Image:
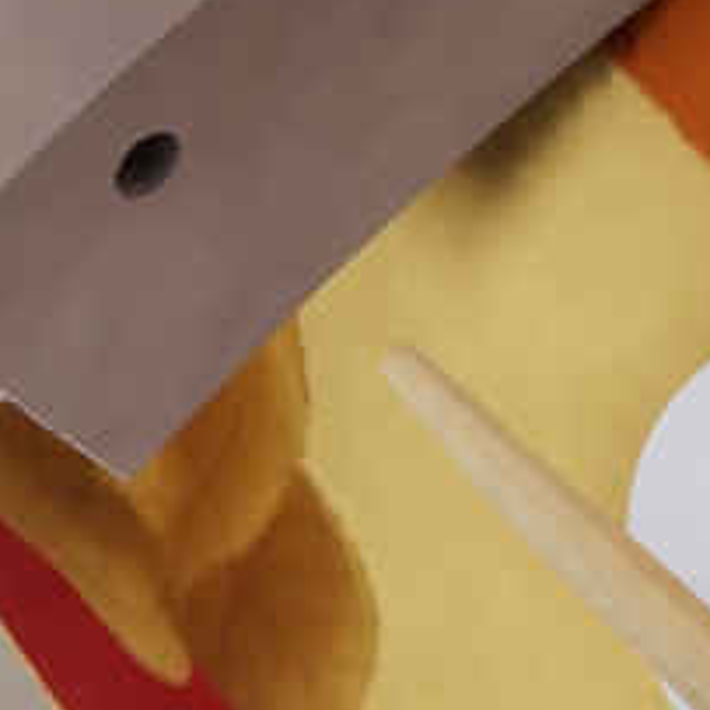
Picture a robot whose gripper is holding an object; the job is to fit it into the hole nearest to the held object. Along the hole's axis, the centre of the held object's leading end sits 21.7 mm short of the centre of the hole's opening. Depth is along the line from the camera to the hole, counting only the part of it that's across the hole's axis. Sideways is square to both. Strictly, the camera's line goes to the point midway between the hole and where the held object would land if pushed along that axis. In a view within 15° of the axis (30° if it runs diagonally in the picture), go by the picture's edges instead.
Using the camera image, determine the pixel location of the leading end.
x=393, y=354
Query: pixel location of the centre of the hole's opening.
x=148, y=165
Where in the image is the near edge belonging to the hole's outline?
x=132, y=147
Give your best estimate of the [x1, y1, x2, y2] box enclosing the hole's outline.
[115, 132, 180, 198]
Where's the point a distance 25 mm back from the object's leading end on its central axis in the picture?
x=683, y=640
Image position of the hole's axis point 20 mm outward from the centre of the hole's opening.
x=321, y=367
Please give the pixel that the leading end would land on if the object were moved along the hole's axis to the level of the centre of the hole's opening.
x=202, y=142
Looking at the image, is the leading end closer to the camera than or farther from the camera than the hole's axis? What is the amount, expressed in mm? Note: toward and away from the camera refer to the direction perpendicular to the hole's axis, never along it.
Farther, 2.4 mm
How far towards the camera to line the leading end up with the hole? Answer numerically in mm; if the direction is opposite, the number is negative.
2.4
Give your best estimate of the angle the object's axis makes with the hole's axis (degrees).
0.1 degrees
